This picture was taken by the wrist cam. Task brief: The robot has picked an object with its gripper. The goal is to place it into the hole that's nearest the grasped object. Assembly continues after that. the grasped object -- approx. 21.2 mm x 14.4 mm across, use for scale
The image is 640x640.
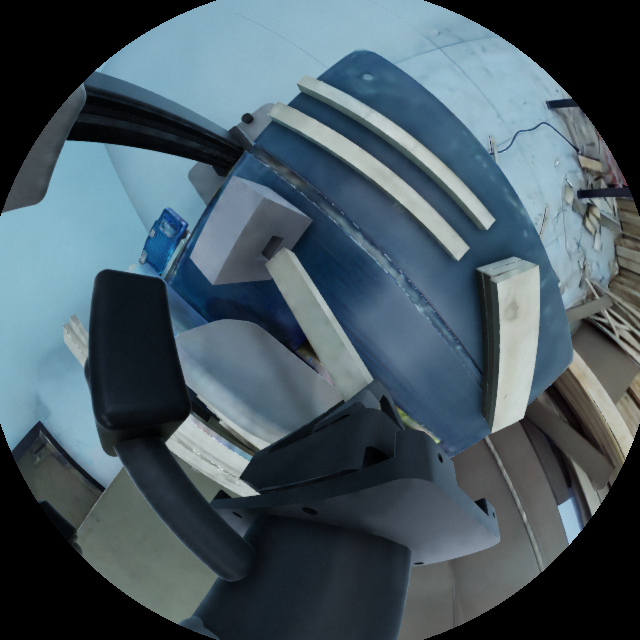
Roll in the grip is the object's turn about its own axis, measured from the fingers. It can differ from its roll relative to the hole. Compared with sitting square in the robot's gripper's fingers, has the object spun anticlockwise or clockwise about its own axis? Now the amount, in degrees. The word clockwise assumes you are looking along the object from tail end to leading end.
6° clockwise

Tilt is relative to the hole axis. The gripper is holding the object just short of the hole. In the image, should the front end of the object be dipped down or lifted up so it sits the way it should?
down

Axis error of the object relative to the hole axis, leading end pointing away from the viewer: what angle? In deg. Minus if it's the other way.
14

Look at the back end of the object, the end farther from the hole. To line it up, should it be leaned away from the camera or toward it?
Away

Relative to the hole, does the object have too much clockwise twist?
Yes.

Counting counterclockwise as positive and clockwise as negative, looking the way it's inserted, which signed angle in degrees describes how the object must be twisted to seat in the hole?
7°

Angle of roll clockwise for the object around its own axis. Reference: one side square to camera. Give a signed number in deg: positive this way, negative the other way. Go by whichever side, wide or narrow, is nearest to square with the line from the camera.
-21

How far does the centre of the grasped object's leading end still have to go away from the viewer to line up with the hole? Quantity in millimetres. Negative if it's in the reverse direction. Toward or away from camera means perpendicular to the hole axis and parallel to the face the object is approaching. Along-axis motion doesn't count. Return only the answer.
5.2

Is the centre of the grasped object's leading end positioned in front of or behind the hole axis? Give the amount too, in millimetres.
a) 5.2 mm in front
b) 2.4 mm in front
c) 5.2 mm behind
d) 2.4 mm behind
a
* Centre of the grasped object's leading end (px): (279, 258)
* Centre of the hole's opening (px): (270, 248)
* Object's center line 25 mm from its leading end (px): (292, 280)
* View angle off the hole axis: 61°
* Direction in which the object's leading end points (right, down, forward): [-0.49, -0.80, 0.35]
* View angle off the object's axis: 51°
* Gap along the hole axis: 15.2 mm
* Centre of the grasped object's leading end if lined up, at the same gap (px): (282, 259)
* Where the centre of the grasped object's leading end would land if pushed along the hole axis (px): (267, 247)
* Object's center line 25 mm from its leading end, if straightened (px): (300, 277)
